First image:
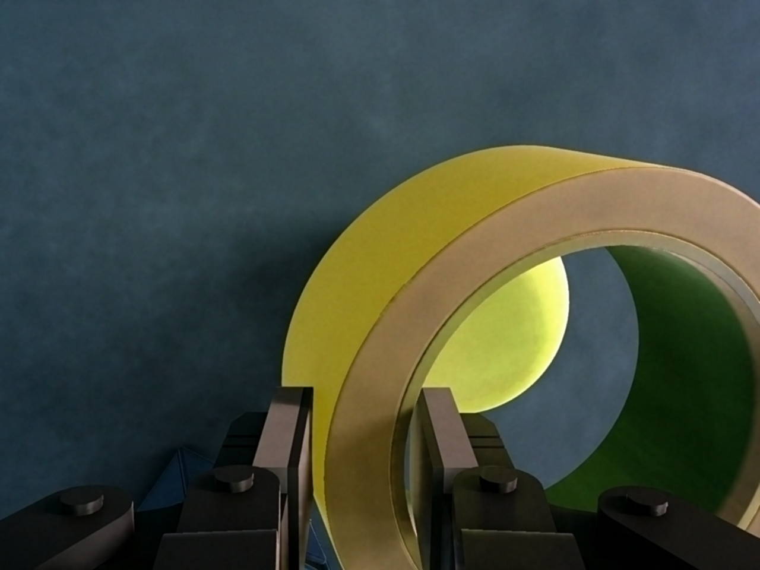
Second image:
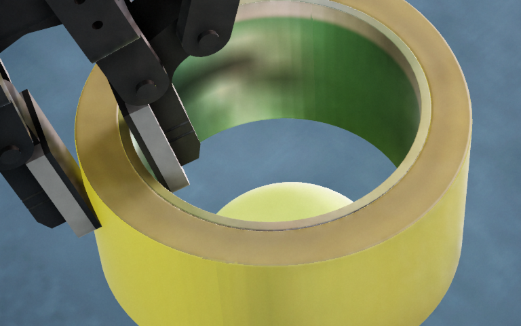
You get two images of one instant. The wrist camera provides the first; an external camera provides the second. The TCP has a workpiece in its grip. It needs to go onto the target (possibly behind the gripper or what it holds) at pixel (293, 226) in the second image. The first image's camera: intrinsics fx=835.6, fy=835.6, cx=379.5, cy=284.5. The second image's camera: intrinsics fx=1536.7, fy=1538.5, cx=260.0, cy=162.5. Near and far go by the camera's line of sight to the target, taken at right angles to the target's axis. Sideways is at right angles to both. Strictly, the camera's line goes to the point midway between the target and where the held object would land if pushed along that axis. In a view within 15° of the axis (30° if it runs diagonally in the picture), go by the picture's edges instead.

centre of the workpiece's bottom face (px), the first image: (498, 361)
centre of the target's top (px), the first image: (500, 334)
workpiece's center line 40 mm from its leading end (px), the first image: (577, 425)
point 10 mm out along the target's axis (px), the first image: (518, 347)
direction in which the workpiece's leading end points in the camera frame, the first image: [-0.25, -0.23, 0.94]
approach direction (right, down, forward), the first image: [-0.29, -0.25, 0.92]
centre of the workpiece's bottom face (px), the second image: (281, 218)
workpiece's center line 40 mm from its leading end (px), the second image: (275, 126)
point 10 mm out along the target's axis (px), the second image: (293, 205)
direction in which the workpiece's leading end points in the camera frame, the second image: [0.05, 0.63, 0.77]
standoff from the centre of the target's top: 10 mm
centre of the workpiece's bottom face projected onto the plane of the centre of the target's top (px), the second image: (280, 239)
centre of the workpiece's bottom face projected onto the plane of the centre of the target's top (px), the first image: (481, 347)
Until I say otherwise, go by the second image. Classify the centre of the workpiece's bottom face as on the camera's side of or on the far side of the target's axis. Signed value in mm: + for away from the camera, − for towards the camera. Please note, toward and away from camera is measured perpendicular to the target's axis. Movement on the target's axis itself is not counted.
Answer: -5
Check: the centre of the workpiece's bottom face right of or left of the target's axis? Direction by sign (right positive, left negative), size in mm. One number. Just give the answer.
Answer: -4
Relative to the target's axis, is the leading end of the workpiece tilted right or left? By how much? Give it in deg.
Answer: right, 2.8°
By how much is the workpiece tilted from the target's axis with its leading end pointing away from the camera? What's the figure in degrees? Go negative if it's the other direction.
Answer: -0.5
